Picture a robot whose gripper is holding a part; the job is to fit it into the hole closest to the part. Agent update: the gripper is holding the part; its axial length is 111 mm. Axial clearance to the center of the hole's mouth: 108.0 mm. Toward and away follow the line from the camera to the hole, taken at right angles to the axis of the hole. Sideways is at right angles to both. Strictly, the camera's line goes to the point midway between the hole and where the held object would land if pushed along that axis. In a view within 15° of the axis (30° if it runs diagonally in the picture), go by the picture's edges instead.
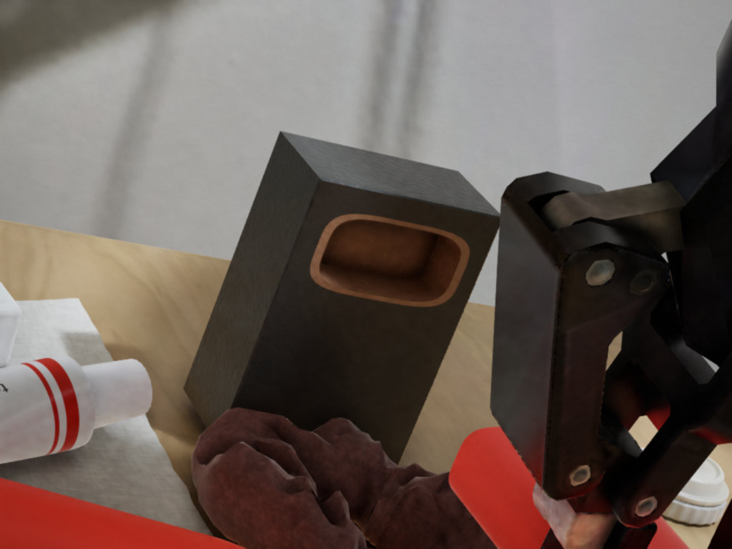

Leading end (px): (525, 467)
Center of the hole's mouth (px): (391, 261)
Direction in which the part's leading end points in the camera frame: [-0.38, -0.45, 0.80]
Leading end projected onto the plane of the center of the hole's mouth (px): (361, 265)

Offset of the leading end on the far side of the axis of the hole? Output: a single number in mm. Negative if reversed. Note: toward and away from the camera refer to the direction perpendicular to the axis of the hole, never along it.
-5

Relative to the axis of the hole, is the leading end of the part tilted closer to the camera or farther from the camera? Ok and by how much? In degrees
Closer, 1°

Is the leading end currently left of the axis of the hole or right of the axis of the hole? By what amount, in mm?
Left, 7 mm

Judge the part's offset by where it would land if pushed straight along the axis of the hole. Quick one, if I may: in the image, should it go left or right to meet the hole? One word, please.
right
